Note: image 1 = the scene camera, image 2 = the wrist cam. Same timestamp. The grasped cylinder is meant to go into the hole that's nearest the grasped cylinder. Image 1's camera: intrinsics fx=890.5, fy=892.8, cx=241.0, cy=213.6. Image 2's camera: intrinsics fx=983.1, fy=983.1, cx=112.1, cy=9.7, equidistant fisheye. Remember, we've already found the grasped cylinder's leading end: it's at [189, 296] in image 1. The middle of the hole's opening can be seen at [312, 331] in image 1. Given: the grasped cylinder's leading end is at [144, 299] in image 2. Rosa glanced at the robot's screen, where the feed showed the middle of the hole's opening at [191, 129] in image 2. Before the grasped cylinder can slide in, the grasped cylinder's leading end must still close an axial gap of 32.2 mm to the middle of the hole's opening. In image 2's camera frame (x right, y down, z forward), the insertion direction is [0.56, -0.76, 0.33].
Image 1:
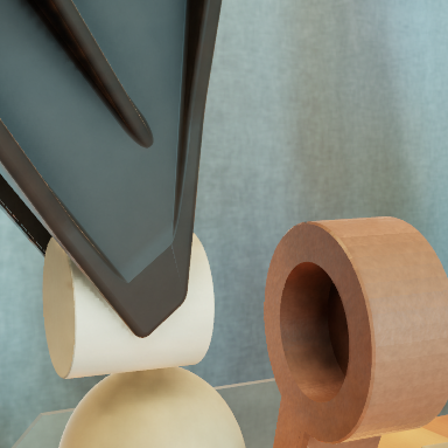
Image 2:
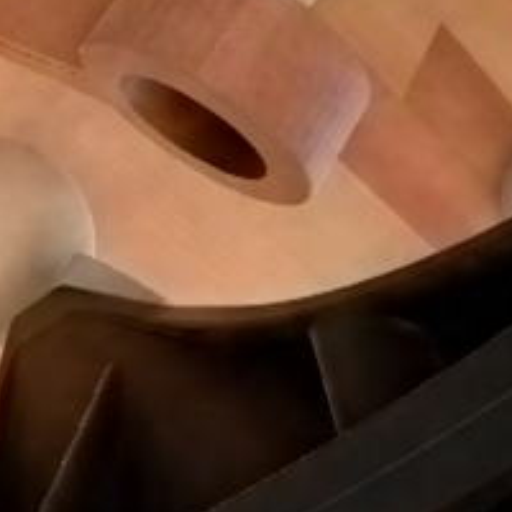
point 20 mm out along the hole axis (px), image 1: [234, 341]
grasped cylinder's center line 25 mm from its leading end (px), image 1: [73, 304]
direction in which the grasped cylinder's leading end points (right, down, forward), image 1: [0.91, -0.03, 0.41]
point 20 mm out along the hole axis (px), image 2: [132, 216]
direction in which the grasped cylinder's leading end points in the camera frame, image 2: [0.55, -0.76, 0.35]
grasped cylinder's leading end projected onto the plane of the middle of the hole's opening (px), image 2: [243, 148]
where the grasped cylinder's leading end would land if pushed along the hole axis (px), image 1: [320, 283]

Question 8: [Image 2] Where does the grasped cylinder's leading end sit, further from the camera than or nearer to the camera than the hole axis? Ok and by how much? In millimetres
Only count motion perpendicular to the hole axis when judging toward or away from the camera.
nearer, 7.8 mm

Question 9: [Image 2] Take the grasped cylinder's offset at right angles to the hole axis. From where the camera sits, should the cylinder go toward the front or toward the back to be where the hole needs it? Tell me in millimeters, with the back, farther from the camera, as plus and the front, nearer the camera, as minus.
+7.8 mm

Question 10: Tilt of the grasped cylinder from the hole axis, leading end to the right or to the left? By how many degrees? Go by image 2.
0 degrees
